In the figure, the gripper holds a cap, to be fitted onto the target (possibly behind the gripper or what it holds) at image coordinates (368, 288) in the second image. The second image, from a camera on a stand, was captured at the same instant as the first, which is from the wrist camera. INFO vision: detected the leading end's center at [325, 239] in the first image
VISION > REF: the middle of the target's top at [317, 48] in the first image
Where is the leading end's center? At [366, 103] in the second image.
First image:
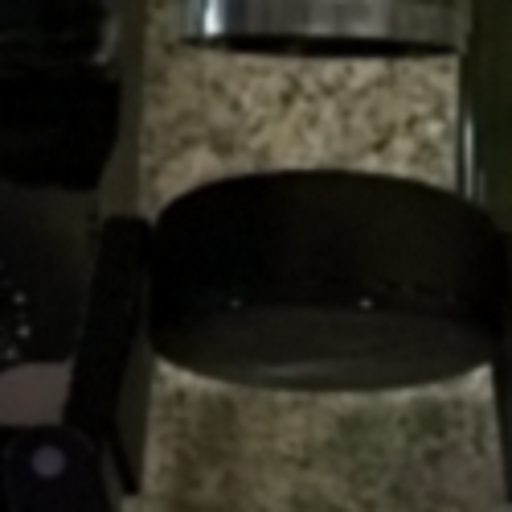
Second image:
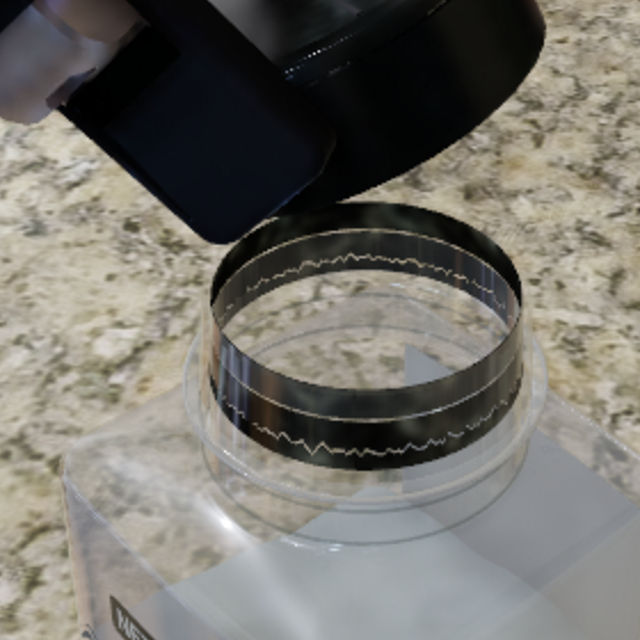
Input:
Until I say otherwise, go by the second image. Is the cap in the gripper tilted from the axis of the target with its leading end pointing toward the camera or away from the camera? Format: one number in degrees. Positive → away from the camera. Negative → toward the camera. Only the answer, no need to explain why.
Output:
-7
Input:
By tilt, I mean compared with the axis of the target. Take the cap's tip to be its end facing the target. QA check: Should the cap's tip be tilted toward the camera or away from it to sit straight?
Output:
The tip should be tilted 7° away from the camera.
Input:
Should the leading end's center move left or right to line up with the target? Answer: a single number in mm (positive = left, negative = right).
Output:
-0.4
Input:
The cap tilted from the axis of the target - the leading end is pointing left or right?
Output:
right
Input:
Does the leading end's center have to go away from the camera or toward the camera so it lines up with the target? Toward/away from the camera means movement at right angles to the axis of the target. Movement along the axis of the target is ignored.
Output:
toward
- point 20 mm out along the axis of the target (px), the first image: [313, 172]
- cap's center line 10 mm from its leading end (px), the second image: [334, 42]
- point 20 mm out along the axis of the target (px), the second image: [369, 175]
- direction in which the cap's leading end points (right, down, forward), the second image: [0.39, 0.79, 0.47]
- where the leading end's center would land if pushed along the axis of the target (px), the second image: [365, 279]
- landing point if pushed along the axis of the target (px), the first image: [330, 48]
